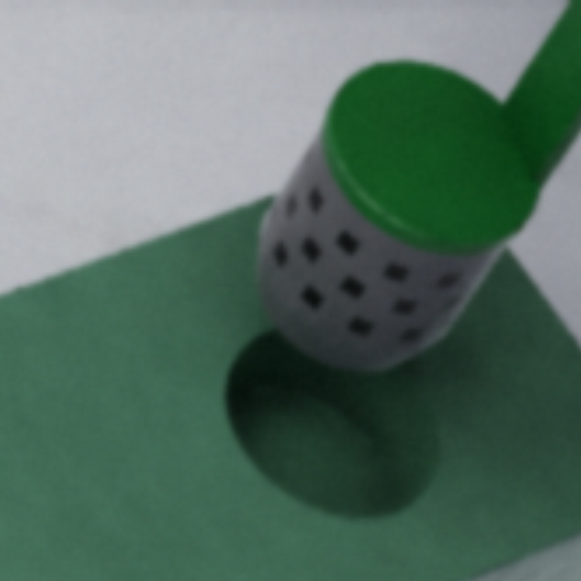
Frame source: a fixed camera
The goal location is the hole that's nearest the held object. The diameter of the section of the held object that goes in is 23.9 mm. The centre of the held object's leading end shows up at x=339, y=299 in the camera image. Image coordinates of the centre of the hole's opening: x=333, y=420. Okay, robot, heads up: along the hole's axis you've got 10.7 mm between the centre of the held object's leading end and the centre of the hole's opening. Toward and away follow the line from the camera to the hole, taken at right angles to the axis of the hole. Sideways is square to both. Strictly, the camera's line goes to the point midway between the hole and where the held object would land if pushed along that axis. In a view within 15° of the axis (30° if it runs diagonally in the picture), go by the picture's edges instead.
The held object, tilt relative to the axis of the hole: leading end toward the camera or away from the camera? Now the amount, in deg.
0°
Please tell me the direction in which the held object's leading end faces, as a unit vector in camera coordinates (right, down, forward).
[-0.34, 0.52, 0.78]
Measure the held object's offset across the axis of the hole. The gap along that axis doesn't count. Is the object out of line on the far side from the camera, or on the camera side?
On the far side from the camera, 5.8 mm.
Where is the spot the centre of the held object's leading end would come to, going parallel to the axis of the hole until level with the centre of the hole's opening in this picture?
x=302, y=354
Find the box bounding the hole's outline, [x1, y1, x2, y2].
[225, 325, 440, 517]
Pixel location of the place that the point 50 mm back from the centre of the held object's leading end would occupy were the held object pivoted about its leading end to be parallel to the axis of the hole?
x=523, y=26
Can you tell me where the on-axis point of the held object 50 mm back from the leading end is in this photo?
x=520, y=21
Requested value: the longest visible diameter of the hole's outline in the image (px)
233 px
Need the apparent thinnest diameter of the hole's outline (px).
170 px
